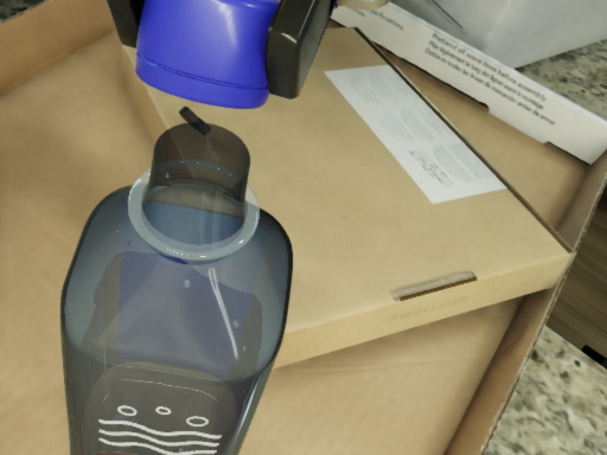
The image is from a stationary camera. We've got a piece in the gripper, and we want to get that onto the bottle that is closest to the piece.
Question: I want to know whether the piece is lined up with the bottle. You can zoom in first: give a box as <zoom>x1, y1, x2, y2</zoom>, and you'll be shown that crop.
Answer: <zoom>0, 0, 340, 340</zoom>
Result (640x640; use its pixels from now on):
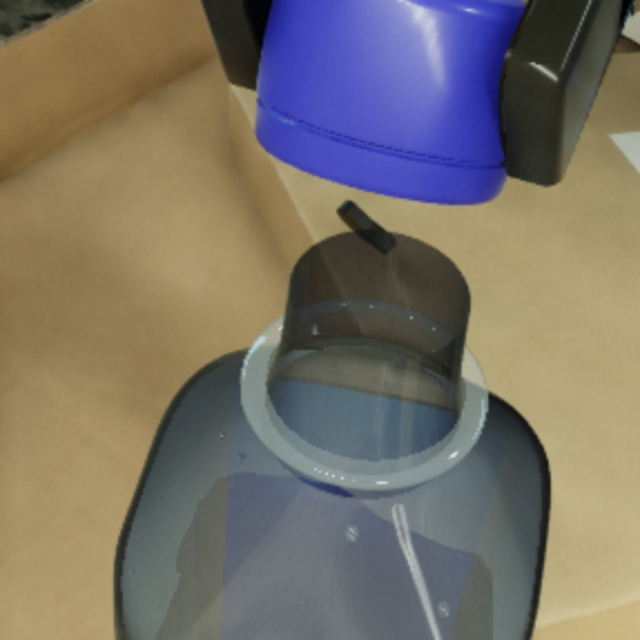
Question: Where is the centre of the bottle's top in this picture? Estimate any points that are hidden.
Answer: x=381, y=292
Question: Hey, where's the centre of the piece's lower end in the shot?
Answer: x=379, y=166
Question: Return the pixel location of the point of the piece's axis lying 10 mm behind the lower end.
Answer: x=397, y=81
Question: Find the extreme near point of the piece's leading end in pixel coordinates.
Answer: x=378, y=195
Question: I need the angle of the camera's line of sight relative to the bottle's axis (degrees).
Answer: 45
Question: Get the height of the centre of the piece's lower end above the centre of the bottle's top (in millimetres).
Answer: 16.0
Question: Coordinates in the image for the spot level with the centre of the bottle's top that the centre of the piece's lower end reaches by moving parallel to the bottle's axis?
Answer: x=365, y=265
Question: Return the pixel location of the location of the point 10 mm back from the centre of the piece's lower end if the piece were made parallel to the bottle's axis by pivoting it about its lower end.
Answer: x=389, y=97
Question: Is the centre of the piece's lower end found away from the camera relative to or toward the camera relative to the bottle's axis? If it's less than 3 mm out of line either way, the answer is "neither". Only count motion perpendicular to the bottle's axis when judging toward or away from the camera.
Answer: away
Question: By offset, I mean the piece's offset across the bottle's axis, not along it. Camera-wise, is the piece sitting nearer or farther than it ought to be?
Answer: farther
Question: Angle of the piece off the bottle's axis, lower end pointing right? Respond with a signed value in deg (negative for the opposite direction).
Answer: -3
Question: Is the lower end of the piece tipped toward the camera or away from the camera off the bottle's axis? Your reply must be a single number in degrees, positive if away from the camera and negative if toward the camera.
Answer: -28
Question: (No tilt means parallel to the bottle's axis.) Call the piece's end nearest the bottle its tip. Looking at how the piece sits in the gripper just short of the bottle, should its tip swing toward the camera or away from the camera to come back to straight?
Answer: Its tip should swing 28° away from the camera.
